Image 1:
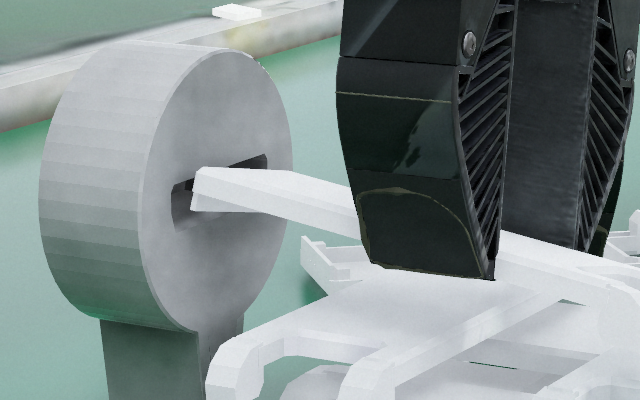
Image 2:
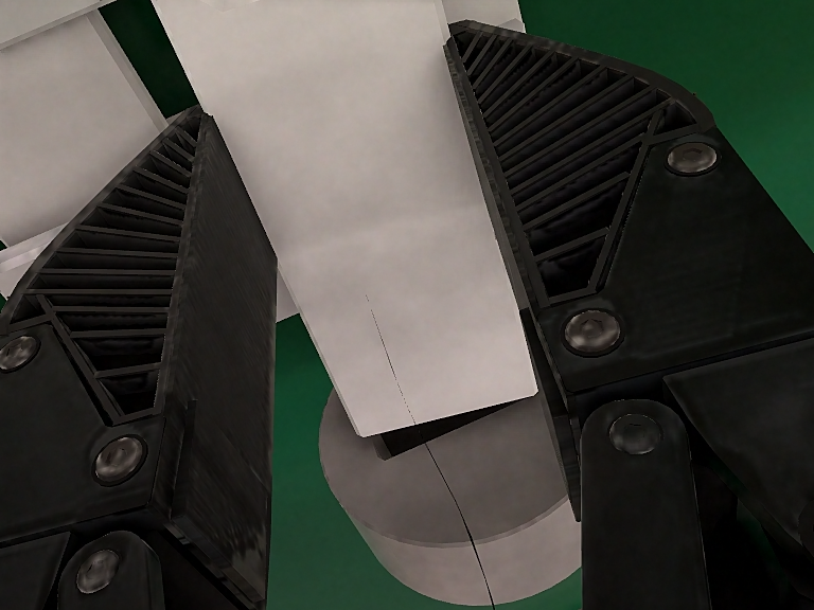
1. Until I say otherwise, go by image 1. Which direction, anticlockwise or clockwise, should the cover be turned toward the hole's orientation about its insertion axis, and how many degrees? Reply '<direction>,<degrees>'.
anticlockwise,12

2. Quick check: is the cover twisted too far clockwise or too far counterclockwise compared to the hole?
clockwise

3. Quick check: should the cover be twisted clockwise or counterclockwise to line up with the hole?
counterclockwise

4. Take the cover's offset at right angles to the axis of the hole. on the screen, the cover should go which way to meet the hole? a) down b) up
a

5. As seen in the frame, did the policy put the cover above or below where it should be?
Above

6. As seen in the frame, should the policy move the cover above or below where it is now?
Below

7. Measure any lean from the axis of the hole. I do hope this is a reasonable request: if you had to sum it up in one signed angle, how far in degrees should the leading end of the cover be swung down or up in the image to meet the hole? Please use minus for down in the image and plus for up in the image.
-7°

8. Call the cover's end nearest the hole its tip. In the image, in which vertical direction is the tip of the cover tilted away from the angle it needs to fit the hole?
Up

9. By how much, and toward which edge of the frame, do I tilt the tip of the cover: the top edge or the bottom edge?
7° toward the bottom edge

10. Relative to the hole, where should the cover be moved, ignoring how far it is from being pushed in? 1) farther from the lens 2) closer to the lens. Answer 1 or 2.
2

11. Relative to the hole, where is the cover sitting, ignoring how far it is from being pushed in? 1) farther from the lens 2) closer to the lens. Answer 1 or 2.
1
